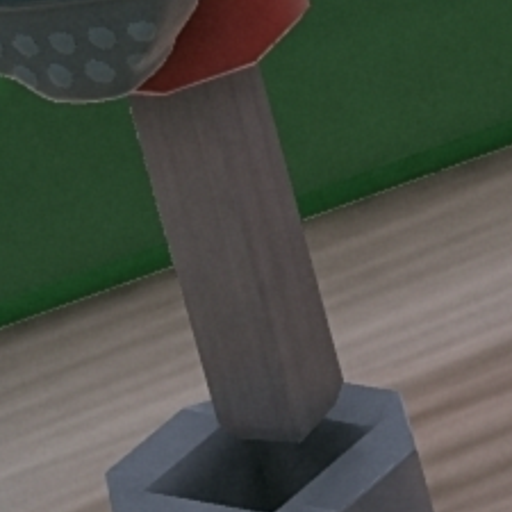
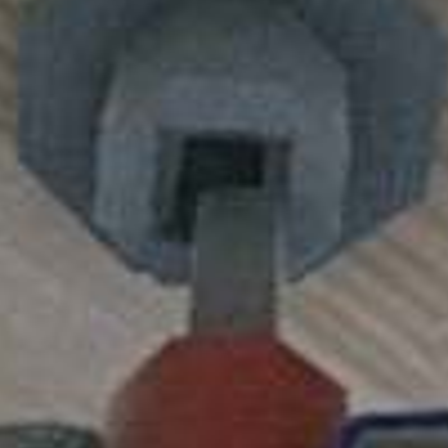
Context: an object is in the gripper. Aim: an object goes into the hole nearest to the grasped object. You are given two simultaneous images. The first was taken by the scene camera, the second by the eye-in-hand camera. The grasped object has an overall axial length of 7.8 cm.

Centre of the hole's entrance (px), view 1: (258, 459)
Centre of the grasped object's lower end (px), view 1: (286, 423)
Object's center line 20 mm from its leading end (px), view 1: (225, 199)
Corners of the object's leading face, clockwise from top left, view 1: (269, 396), (347, 401), (304, 449), (225, 444)
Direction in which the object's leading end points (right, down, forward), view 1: [0.23, 0.87, 0.44]
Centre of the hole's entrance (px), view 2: (219, 189)
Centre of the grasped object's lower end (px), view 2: (243, 214)
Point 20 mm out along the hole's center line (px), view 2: (208, 299)
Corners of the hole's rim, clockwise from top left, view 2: (162, 129), (287, 140), (275, 247), (154, 237)
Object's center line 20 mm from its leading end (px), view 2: (236, 328)
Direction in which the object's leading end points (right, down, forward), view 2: [-0.04, -0.69, 0.73]
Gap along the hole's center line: 2.0 mm
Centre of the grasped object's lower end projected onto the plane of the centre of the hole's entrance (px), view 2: (244, 204)
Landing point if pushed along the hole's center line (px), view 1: (292, 445)

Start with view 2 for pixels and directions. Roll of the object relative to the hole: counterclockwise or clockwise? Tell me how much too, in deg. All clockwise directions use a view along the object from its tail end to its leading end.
9 deg counterclockwise

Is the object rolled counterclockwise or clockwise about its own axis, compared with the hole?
Counterclockwise

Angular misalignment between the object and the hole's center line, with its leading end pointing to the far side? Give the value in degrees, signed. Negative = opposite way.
0

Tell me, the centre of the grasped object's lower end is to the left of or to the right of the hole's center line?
Right

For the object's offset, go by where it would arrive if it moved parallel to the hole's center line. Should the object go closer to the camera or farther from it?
Closer

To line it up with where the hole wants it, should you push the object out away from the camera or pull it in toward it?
Pull in
